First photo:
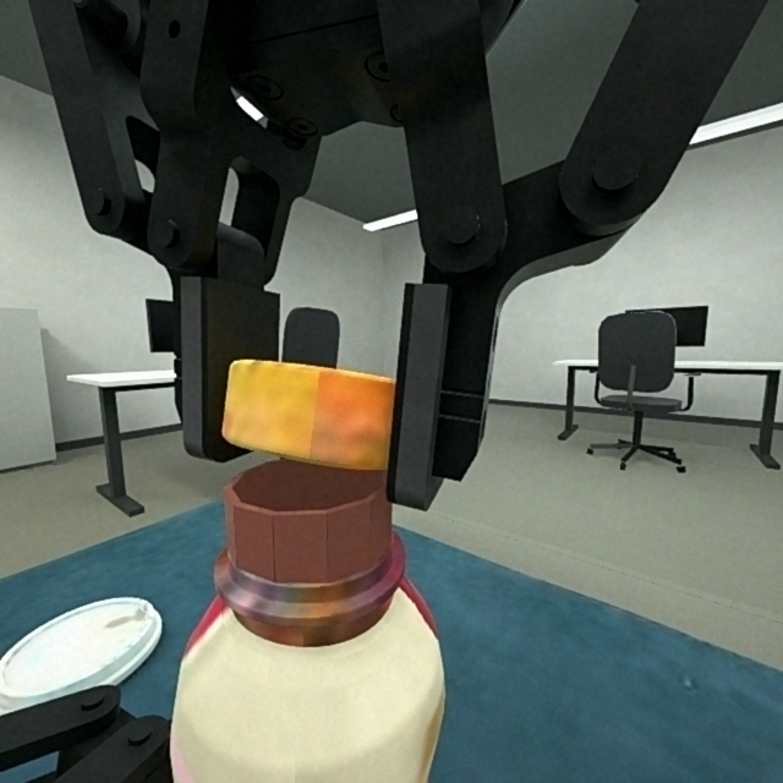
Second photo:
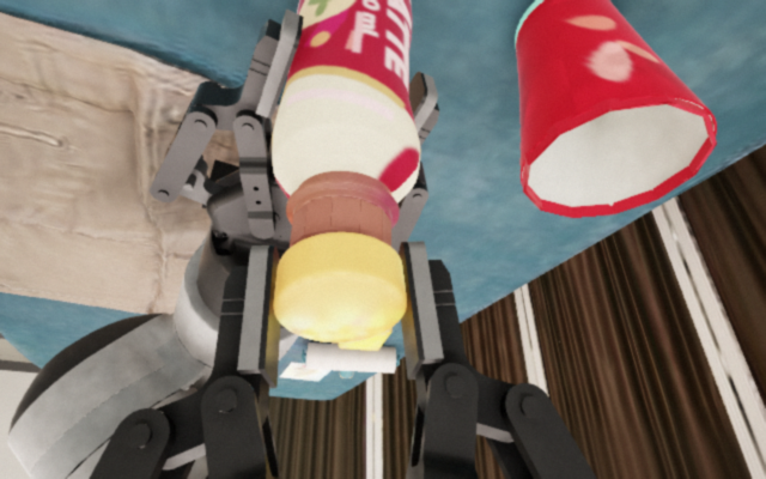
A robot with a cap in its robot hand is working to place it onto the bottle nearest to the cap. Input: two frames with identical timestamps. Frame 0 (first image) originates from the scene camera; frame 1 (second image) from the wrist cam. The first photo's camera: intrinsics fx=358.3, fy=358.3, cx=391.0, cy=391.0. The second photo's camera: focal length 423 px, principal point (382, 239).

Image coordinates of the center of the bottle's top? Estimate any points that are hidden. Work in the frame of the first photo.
(312, 477)
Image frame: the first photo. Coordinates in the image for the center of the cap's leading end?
(322, 449)
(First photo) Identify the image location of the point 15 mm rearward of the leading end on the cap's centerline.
(331, 379)
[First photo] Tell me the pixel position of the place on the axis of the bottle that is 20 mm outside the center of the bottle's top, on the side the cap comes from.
(308, 381)
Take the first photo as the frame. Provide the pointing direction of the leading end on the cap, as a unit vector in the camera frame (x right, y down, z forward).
[-0.13, 0.99, 0.00]
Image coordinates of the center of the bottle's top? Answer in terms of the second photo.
(340, 257)
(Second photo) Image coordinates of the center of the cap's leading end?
(341, 267)
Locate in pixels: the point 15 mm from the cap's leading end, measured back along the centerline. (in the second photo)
(342, 309)
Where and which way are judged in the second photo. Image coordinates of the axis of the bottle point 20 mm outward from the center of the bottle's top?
(335, 315)
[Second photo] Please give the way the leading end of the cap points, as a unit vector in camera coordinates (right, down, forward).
[-0.08, -0.77, 0.64]
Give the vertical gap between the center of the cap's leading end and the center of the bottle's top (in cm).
0.5 cm
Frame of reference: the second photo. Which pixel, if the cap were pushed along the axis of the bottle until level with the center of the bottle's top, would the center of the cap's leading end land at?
(342, 253)
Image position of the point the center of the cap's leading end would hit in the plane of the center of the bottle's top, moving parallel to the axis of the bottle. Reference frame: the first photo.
(322, 473)
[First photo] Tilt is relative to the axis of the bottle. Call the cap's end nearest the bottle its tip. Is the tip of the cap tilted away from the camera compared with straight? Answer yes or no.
no
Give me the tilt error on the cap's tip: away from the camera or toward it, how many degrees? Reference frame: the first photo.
Toward the camera, 5.4°
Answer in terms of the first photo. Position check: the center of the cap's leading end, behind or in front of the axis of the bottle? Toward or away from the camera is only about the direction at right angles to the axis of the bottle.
behind
